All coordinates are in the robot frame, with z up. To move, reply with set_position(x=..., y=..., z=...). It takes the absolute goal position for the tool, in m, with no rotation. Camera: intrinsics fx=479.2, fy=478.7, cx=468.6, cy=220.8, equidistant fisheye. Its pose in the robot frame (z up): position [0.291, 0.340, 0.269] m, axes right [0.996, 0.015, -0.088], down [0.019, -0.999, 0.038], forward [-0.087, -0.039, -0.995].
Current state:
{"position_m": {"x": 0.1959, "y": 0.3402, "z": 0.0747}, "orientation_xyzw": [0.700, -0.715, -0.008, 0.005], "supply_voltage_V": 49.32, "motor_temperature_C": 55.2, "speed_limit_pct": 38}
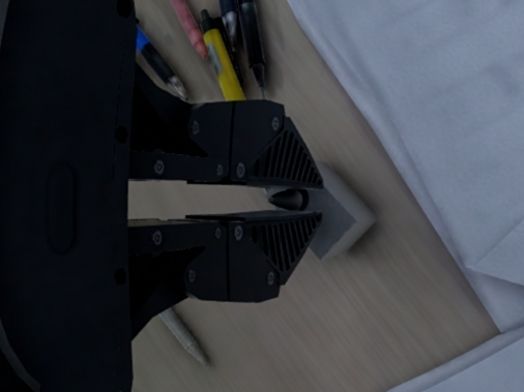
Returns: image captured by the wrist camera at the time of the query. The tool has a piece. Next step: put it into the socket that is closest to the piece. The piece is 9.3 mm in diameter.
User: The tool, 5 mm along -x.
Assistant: set_position(x=0.1909, y=0.3402, z=0.0747)
